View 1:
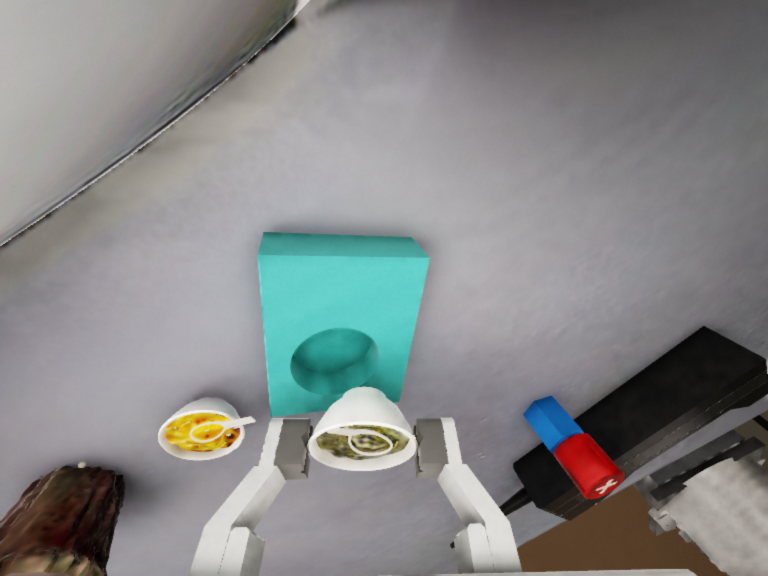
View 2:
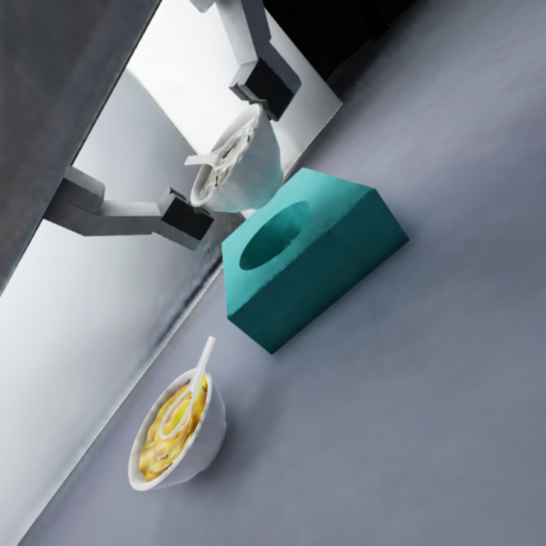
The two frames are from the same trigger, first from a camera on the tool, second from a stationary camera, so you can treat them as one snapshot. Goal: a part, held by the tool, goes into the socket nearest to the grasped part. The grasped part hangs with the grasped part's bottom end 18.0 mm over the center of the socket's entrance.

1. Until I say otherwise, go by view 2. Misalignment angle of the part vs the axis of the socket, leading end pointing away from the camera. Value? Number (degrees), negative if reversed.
10.4

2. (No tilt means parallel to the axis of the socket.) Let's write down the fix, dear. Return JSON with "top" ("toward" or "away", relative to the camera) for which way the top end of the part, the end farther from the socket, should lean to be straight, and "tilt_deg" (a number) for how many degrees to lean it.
{"top": "away", "tilt_deg": 10.4}

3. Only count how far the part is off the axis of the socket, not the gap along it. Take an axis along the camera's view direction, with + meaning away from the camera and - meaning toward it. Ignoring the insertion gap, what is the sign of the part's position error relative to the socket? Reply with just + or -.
-

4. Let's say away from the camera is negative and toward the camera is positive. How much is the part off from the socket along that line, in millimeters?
+5.6 mm

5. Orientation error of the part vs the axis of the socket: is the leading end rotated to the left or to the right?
right

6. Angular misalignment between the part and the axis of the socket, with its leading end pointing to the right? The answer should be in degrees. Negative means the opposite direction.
11.2
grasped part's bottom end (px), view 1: [364, 399]
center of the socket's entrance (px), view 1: [336, 363]
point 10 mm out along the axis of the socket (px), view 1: [338, 379]
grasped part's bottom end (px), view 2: [266, 189]
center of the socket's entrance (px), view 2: [273, 234]
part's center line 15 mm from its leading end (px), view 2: [237, 166]
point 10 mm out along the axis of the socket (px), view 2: [258, 218]
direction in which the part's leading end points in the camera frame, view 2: [0.73, 0.42, 0.53]
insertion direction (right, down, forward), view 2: [0.65, 0.64, 0.41]
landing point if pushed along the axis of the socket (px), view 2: [294, 220]
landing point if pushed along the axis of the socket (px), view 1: [357, 370]

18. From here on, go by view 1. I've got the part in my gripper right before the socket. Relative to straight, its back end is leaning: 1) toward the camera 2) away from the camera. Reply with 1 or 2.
2

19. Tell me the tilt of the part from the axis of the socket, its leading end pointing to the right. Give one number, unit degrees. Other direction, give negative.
12.9
